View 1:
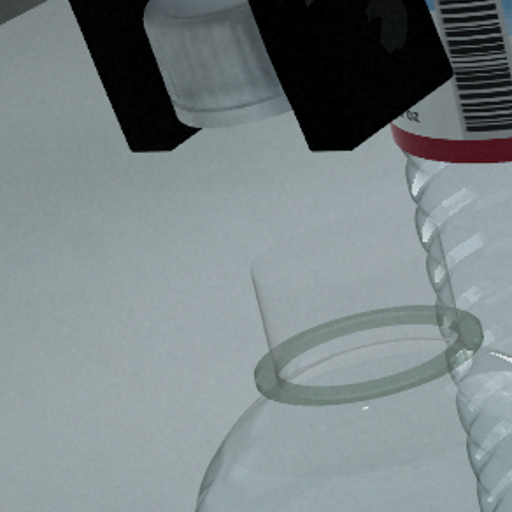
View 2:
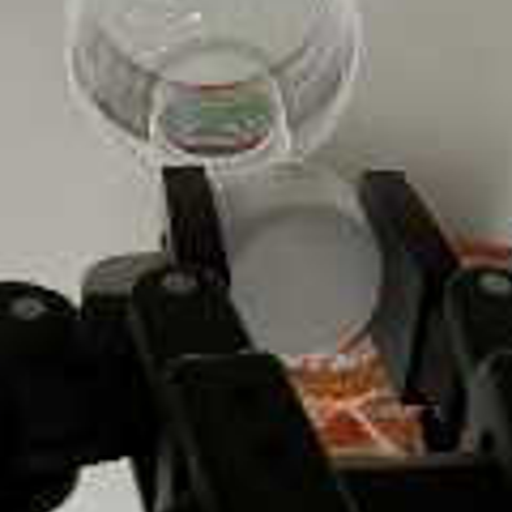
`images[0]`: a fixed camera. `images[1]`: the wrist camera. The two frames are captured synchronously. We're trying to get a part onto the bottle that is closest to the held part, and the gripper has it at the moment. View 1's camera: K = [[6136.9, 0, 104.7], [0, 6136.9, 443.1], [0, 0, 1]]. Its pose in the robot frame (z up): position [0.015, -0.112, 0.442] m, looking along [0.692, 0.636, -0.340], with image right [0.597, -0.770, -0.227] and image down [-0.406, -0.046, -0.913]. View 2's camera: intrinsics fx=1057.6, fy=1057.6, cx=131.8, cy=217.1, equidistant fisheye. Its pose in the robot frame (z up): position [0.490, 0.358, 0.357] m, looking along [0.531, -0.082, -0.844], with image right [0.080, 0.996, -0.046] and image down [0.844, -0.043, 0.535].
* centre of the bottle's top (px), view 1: (366, 348)
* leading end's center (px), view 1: (280, 76)
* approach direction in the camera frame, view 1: [0.23, 0.91, 0.34]
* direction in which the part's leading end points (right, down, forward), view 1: [0.35, 0.87, 0.36]
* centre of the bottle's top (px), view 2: (217, 112)
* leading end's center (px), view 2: (282, 242)
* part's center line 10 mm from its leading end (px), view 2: (291, 272)
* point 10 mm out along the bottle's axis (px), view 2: (218, 137)
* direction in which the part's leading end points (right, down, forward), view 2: [-0.02, -0.44, 0.90]
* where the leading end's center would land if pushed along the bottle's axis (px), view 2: (268, 141)
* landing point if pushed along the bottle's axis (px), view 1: (338, 325)

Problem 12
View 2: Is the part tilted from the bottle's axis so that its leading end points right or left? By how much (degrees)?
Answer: 5° left

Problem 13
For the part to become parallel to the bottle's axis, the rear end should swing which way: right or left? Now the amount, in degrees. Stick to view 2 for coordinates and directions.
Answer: 5° left

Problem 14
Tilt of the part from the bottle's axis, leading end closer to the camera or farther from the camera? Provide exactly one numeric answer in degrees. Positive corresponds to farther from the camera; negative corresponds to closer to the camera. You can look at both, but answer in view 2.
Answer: 6

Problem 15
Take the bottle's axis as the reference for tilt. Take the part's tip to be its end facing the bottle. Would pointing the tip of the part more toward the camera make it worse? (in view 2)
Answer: No

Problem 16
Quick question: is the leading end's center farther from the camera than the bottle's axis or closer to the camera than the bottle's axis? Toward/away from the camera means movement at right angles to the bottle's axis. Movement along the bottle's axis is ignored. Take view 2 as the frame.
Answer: farther

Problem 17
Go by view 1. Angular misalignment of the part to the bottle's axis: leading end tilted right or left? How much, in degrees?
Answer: 7° right

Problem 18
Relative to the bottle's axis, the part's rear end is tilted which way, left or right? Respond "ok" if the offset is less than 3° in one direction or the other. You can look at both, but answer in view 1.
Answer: left

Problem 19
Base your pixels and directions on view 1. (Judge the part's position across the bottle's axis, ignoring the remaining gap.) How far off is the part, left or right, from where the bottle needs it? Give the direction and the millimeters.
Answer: 2.9 mm left
